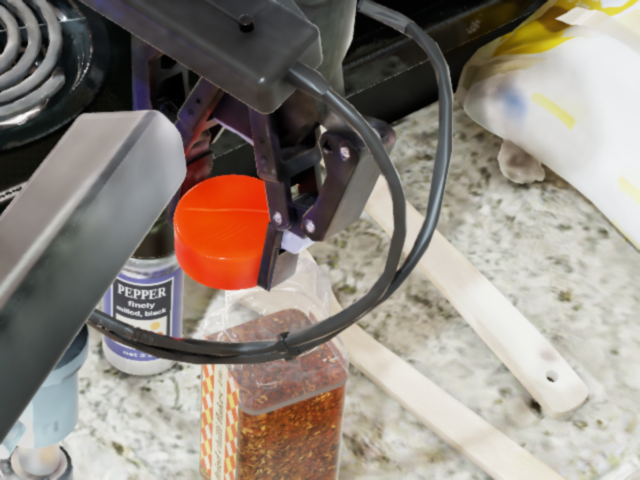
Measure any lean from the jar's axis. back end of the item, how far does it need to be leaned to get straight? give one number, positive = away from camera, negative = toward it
+5°
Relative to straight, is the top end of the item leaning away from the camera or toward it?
It leans 5 degrees toward the camera.
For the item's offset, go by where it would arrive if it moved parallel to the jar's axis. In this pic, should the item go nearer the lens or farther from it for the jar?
Nearer
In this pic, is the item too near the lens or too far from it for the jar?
Too far
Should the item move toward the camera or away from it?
toward
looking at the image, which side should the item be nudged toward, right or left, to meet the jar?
right
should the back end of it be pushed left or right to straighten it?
right
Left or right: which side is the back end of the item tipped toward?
Left
